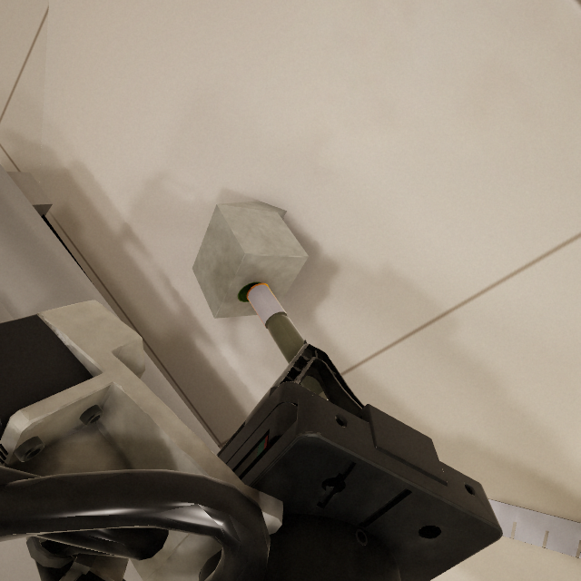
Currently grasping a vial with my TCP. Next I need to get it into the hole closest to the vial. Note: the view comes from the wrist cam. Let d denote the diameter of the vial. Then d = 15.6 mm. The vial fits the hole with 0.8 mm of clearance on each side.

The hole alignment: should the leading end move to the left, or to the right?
Left

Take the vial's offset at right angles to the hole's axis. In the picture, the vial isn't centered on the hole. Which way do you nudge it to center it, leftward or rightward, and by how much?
Leftward, 3.6 mm

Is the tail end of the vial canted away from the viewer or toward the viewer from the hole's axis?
Toward

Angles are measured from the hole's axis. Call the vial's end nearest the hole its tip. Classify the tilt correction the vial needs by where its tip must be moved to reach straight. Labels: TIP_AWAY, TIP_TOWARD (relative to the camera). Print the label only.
TIP_TOWARD
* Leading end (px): [257, 292]
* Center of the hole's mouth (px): [251, 292]
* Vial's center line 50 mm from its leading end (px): [296, 351]
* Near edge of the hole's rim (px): [247, 285]
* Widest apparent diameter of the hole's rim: 27 px
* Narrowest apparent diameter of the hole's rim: 16 px
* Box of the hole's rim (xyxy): [238, 282, 263, 301]
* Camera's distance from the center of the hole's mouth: 23.2 cm
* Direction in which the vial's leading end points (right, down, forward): [-0.48, -0.65, 0.59]
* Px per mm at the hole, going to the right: 1.6
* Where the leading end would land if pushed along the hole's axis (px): [256, 290]
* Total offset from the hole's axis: 3.9 mm
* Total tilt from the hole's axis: 5°
